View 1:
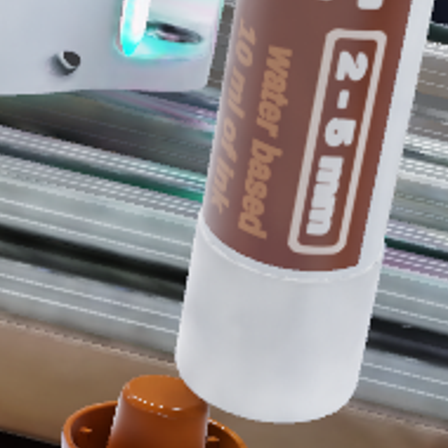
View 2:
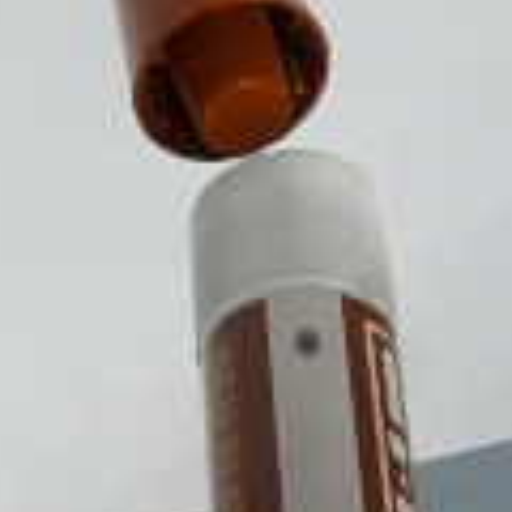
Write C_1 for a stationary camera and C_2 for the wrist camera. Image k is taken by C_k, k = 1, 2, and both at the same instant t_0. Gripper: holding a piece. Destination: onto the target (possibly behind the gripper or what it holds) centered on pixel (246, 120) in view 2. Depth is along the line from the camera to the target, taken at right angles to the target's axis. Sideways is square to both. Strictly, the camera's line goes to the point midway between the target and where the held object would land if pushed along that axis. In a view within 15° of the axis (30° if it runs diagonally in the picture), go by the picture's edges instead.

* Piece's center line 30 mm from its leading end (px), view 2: (308, 472)
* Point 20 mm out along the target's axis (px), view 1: (202, 202)
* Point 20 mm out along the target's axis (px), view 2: (303, 268)
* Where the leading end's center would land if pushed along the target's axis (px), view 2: (273, 188)
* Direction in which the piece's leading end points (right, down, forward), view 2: [0.02, -0.84, 0.55]

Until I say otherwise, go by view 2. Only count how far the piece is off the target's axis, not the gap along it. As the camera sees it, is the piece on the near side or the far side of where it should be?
the far side
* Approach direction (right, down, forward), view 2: [-0.15, -0.79, 0.60]
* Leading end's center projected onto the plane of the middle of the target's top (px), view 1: (258, 409)
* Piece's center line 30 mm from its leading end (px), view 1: (316, 102)

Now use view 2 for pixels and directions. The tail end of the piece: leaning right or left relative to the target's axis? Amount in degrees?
Left, 11°
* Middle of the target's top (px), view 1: (167, 391)
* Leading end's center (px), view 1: (266, 369)
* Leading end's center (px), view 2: (285, 219)

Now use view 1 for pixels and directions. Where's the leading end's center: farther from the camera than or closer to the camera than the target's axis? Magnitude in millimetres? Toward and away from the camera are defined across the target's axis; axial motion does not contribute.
Closer, 0.4 mm

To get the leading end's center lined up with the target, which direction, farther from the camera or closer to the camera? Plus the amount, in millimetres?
Farther, 0.4 mm

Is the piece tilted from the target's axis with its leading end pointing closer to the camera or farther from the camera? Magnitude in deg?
Farther, 11°

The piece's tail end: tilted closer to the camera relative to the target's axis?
Yes
